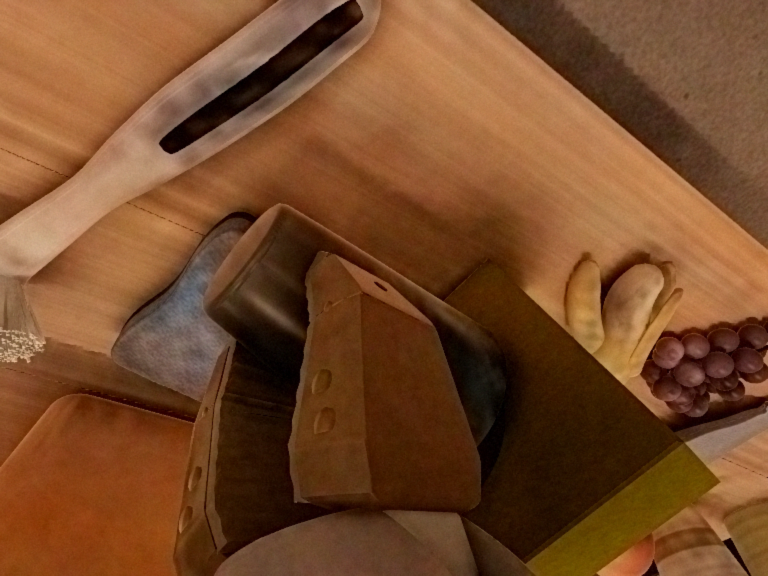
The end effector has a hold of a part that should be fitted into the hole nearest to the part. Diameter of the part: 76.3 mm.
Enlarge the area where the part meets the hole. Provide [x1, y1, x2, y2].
[120, 146, 550, 576]
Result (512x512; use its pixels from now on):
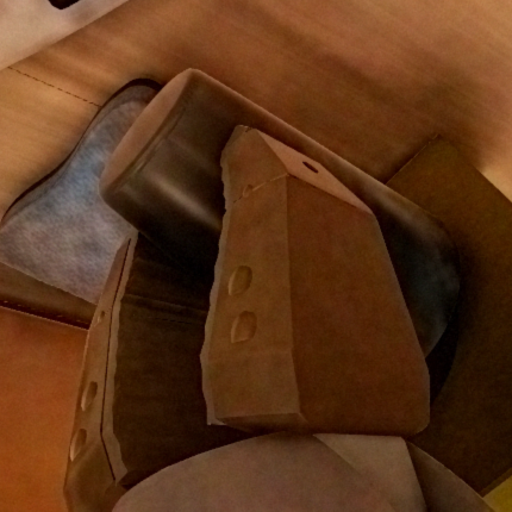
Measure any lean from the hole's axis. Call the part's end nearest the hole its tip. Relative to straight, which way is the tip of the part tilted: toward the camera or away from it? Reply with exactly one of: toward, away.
toward
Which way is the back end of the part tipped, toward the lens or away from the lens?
Away from the lens
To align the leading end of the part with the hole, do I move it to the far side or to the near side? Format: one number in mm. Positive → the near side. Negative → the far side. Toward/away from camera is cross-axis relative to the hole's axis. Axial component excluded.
0
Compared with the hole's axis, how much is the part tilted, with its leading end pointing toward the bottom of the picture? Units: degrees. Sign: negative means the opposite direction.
+1
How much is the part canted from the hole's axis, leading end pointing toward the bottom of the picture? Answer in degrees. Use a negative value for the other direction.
+1
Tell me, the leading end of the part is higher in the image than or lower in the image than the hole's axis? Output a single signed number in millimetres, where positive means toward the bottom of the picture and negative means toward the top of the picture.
-14
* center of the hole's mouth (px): [371, 336]
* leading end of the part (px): [378, 295]
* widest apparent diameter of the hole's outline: 204 px
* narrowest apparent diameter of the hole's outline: 148 px
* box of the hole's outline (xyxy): [301, 247, 458, 444]
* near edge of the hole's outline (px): [443, 386]
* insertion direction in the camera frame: [0.68, 0.54, 0.51]
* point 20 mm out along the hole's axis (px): [338, 315]
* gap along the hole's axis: 8 mm
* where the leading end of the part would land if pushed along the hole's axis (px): [391, 304]
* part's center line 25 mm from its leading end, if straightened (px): [335, 266]
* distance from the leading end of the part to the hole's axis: 14 mm
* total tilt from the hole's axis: 5°
